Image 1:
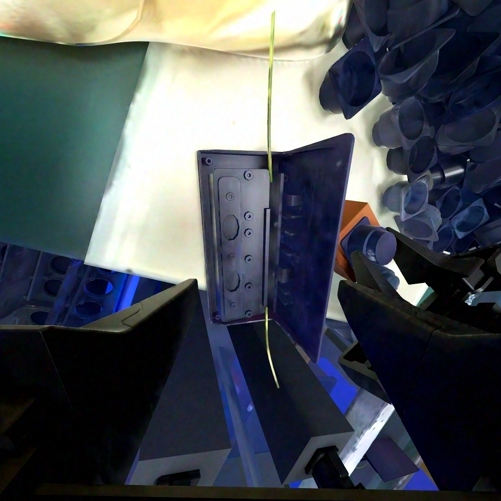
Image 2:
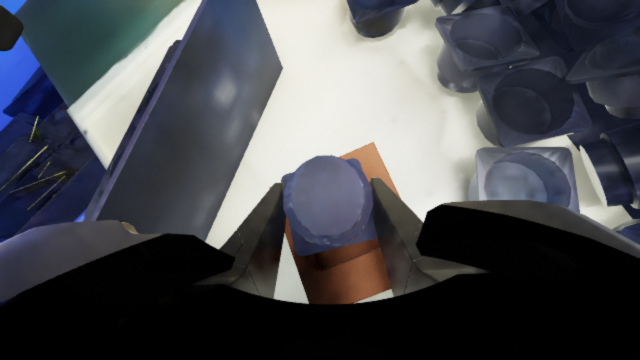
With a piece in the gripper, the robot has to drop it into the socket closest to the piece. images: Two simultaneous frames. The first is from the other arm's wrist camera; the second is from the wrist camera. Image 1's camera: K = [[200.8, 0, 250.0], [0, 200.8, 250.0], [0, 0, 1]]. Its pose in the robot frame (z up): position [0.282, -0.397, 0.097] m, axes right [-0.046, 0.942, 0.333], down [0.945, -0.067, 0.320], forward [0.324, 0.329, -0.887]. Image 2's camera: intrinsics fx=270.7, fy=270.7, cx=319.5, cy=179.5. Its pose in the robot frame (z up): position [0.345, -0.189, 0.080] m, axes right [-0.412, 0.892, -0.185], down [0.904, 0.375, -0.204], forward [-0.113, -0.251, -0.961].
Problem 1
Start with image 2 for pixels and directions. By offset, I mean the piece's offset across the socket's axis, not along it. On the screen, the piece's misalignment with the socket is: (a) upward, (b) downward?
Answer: (a) upward
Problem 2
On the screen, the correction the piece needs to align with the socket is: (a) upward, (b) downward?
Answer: (b) downward
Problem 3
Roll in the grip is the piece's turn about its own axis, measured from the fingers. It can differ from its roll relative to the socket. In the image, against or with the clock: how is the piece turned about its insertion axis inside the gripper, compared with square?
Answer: against the clock
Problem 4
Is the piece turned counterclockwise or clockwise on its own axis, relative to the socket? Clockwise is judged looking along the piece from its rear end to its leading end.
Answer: Clockwise
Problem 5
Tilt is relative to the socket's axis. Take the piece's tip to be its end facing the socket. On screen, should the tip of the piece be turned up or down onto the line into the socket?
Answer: up
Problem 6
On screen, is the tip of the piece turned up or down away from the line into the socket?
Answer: down
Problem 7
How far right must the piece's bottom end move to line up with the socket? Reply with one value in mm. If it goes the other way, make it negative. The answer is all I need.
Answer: 4.3
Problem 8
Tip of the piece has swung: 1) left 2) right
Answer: 1
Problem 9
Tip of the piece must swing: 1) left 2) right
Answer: 2
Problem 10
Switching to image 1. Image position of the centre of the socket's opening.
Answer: (358, 244)
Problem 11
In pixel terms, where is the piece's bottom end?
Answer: (358, 243)
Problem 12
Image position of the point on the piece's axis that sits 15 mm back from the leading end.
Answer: (372, 246)
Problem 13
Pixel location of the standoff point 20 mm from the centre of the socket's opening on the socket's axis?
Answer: (373, 250)
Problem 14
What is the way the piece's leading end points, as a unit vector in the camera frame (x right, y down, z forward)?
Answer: [-0.42, -0.21, 0.88]
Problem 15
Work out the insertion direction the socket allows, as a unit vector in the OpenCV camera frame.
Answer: [-0.33, -0.32, 0.89]
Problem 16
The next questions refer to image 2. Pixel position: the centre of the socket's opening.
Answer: (338, 218)
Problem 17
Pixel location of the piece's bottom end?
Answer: (328, 205)
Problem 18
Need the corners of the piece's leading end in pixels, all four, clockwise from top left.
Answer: (280, 176), (358, 158), (381, 237), (296, 257)
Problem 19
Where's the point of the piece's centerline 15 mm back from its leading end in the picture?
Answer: (327, 200)
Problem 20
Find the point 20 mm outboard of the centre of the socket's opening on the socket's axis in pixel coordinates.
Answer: (333, 215)
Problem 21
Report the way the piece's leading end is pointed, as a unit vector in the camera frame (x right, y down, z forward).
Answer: [0.06, 0.26, 0.96]
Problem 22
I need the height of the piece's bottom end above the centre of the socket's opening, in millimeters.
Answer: 6.0
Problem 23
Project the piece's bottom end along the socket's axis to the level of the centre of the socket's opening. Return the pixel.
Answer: (330, 207)
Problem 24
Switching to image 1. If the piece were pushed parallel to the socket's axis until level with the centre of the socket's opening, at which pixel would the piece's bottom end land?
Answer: (354, 241)
